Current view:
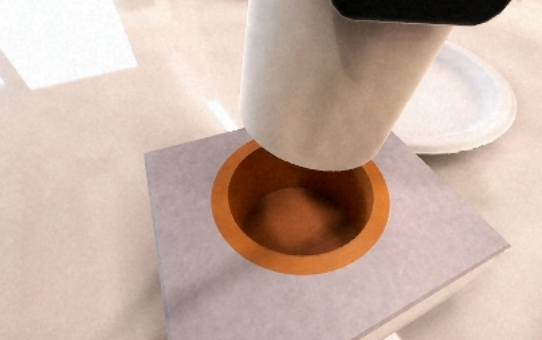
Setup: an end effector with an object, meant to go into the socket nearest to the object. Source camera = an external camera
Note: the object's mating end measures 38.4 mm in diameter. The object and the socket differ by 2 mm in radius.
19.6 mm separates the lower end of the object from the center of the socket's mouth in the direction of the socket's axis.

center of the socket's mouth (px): [301, 186]
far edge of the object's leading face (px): [314, 80]
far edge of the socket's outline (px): [305, 138]
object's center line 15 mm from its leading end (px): [329, 67]
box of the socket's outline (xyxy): [227, 138, 373, 255]
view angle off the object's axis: 54°
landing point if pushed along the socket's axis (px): [308, 167]
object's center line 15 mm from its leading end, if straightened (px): [317, 65]
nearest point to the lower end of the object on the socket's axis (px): [305, 136]

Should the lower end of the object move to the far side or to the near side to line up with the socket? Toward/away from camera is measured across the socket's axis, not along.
near side

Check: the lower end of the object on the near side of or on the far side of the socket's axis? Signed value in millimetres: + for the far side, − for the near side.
8
